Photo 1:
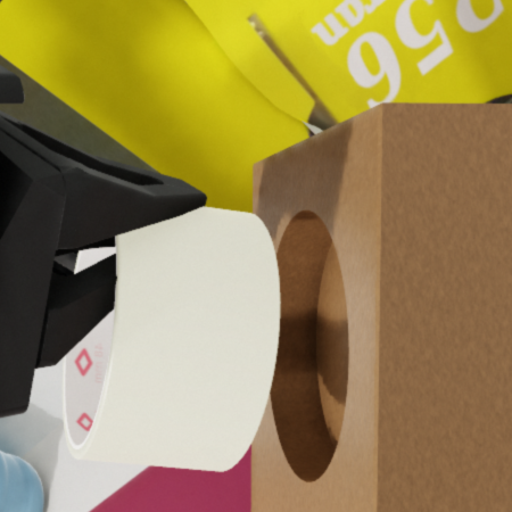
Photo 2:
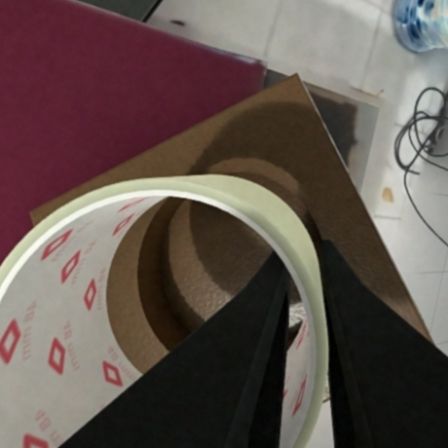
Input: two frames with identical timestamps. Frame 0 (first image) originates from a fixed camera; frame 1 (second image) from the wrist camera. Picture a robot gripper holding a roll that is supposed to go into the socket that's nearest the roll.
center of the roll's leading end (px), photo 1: [230, 341]
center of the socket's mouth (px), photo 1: [302, 346]
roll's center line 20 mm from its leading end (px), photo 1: [171, 335]
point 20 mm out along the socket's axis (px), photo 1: [242, 346]
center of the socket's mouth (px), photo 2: [229, 269]
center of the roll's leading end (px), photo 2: [209, 286]
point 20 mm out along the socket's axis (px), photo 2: [209, 282]
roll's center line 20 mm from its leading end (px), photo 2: [190, 309]
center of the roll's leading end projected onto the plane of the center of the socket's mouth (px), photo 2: [233, 269]
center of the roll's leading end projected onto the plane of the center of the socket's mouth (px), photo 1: [303, 341]
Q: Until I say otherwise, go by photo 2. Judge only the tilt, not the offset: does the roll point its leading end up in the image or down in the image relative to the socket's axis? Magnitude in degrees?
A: 2 degrees up
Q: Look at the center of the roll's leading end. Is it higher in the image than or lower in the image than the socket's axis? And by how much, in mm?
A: 0 mm
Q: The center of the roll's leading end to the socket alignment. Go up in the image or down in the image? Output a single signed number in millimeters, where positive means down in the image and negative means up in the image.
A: 0
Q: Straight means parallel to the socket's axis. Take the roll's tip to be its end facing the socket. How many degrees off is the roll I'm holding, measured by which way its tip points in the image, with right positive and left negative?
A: -9°
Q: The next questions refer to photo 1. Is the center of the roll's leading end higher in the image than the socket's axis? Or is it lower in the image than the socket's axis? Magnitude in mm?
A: 2 mm higher
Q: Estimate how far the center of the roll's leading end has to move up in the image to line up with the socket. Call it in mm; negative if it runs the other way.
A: -2
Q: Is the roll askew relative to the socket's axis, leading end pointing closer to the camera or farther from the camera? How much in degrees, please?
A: 6 degrees farther
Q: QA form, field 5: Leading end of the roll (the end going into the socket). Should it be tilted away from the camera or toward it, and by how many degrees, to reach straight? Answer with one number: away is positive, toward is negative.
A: -6°
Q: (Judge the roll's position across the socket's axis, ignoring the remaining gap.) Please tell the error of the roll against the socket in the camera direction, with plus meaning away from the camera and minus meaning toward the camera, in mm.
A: -1 mm
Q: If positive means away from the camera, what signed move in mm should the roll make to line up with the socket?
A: +1 mm
